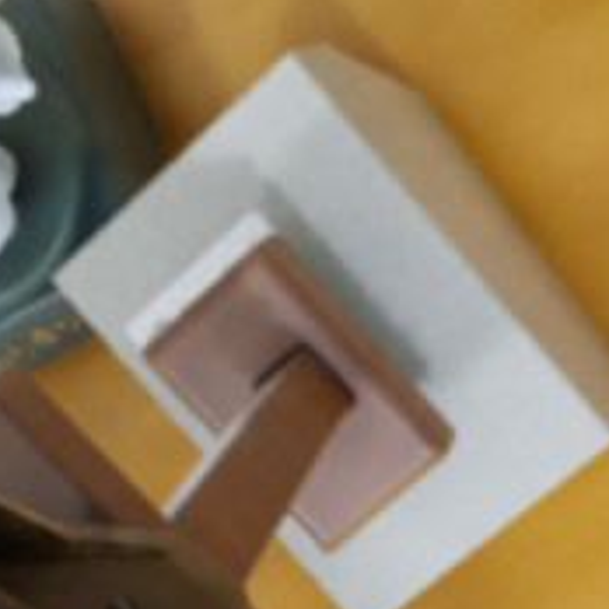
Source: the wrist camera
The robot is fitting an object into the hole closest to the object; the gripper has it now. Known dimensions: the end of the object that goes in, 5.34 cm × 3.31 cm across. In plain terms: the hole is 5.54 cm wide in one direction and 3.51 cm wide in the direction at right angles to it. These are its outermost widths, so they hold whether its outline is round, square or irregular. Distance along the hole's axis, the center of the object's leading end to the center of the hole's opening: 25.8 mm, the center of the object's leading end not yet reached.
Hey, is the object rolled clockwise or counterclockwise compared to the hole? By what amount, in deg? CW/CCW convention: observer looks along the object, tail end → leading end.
counterclockwise, 0.6°
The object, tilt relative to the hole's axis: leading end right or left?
left
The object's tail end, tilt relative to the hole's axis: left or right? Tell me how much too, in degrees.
right, 4.8°
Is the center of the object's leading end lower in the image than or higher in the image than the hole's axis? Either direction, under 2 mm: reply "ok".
higher
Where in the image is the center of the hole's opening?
(286, 384)
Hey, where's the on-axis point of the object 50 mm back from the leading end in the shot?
(251, 457)
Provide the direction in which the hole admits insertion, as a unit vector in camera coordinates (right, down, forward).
[0.18, -0.29, 0.94]
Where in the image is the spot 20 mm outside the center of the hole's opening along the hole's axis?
(258, 408)
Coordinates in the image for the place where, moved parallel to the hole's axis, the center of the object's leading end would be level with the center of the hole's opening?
(340, 357)
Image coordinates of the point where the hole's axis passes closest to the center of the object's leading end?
(250, 415)
